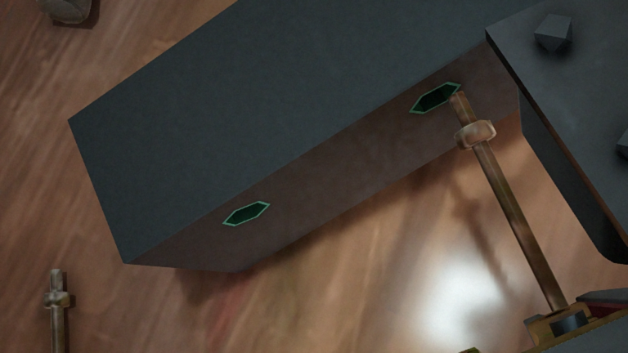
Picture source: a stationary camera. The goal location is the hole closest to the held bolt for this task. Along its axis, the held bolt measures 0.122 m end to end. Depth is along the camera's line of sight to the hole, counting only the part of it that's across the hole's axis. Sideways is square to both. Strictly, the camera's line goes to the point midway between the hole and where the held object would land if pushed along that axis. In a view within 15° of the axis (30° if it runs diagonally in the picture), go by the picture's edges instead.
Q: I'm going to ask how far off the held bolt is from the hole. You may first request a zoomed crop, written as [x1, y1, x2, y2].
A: [360, 40, 580, 260]
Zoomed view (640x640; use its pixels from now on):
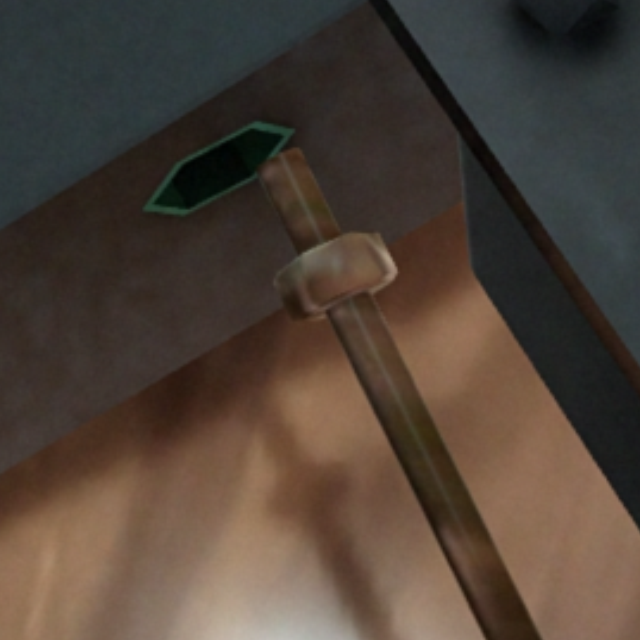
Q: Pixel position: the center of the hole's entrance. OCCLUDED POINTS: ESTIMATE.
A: [218, 170]
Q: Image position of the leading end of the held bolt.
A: [277, 159]
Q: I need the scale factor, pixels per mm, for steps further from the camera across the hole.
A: 3.5
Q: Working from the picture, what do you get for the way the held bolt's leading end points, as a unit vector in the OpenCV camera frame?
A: [-0.40, -0.90, 0.18]
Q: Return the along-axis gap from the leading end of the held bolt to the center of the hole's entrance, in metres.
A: 0.0018 m
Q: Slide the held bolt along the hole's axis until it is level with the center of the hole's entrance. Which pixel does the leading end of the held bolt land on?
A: [268, 144]
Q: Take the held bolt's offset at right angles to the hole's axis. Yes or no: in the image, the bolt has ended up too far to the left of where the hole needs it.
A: No
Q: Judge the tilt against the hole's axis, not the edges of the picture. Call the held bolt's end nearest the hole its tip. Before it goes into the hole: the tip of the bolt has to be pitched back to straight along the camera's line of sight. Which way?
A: Away from the lens
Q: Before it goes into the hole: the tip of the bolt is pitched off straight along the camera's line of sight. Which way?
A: Toward the lens
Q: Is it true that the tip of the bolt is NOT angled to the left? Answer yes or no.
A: yes
